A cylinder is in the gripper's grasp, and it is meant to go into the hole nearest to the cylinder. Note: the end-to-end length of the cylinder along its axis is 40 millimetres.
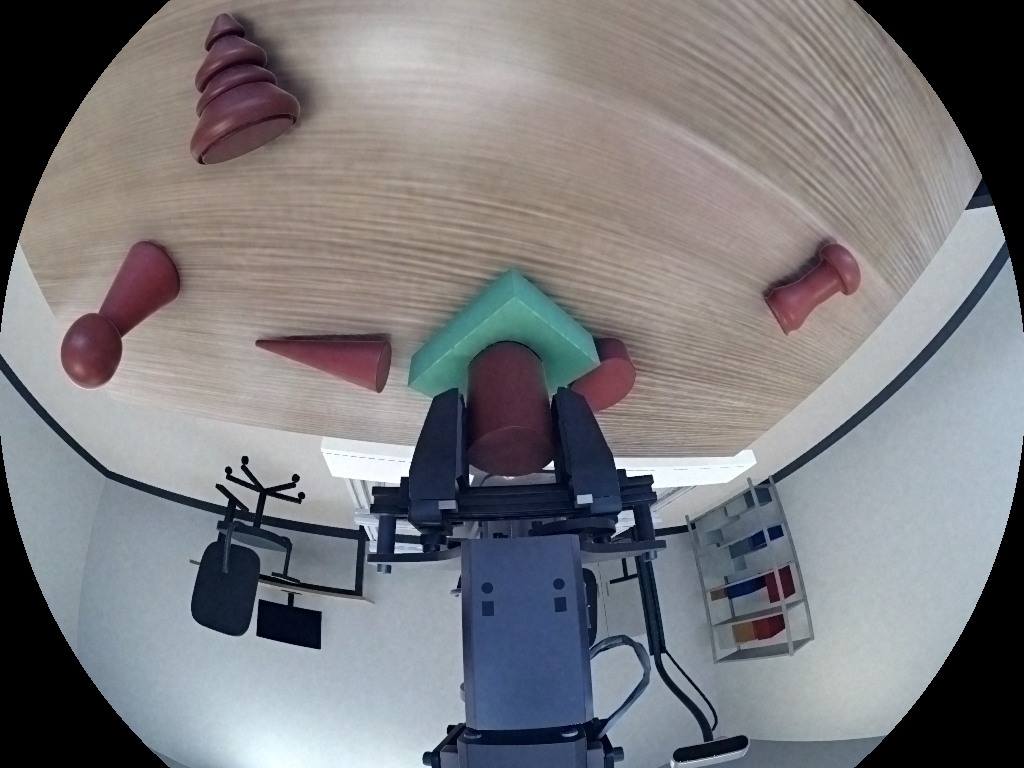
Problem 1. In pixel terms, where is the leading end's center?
(507, 373)

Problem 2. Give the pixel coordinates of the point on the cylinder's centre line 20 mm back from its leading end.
(511, 411)

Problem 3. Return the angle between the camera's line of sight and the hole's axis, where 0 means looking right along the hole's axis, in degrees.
51

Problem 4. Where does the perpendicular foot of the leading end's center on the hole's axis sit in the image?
(508, 378)

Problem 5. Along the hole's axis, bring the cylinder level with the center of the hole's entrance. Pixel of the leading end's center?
(507, 370)

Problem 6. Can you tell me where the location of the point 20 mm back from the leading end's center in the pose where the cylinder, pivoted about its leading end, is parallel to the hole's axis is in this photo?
(510, 411)

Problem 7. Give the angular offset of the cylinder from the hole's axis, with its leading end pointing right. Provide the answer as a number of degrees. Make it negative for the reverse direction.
0

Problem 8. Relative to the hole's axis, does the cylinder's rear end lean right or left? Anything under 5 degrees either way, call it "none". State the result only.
none

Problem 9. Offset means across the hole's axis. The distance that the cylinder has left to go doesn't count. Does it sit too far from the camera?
No.

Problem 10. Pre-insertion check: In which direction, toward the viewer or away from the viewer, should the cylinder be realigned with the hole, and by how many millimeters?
Away from the viewer, 3.1 mm

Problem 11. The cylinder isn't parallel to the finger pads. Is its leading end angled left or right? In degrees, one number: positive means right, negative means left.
-2
